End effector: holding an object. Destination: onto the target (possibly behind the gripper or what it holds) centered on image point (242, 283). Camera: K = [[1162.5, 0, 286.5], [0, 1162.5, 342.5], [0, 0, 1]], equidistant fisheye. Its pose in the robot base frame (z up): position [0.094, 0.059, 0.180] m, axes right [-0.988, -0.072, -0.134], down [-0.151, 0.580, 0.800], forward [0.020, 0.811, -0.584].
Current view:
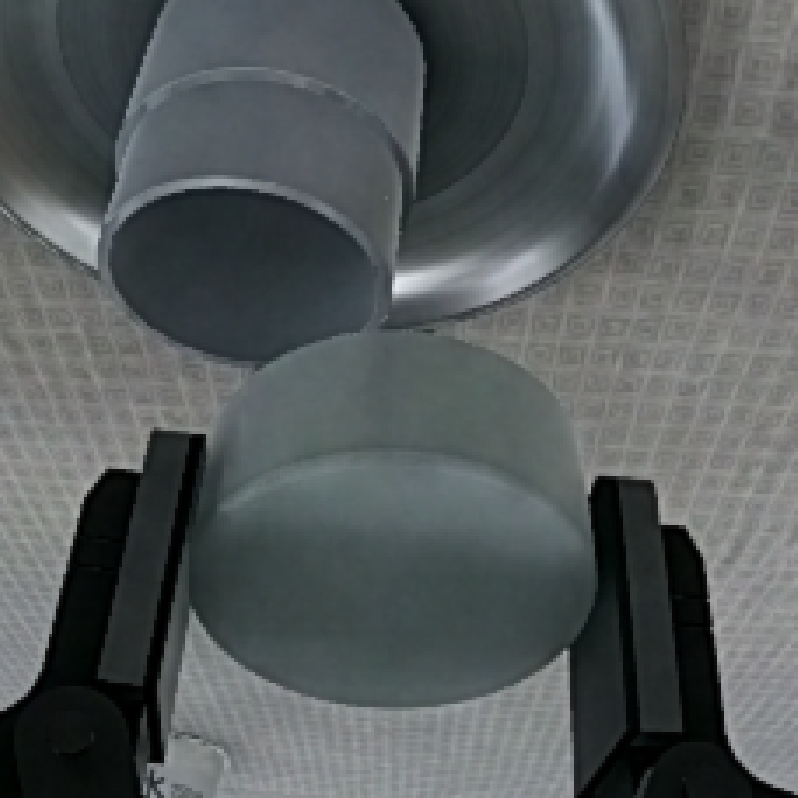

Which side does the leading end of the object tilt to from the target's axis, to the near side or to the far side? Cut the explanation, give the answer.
Far side

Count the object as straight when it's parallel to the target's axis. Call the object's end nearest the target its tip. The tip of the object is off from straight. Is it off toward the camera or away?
away

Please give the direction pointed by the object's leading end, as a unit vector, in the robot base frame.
[0.03, 0.24, -0.97]

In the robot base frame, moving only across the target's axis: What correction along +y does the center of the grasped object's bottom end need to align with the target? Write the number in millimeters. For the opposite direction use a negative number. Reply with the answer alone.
-1.3

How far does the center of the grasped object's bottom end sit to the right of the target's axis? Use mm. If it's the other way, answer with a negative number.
+25.5

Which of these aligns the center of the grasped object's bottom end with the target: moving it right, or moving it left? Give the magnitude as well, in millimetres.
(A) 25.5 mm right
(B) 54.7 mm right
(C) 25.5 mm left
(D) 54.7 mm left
C

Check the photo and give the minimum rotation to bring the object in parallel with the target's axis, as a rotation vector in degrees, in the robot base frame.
[-14, 2, 0]

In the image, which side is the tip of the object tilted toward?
Left

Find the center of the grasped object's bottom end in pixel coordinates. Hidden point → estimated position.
(394, 474)

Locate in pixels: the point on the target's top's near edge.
(248, 178)

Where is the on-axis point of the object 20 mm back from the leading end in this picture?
(391, 589)

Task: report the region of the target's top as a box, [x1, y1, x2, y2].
[97, 178, 389, 370]

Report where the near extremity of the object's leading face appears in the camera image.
(425, 330)

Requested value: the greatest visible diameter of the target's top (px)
298 px

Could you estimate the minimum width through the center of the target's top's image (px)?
184 px

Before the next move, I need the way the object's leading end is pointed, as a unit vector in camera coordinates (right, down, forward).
[0.09, -0.64, 0.76]

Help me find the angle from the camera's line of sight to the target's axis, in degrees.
52 degrees

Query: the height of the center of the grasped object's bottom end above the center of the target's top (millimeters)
28.1 mm

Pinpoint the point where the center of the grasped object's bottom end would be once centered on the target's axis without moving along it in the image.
(210, 441)

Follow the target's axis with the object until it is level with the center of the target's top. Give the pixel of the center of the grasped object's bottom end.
(409, 313)
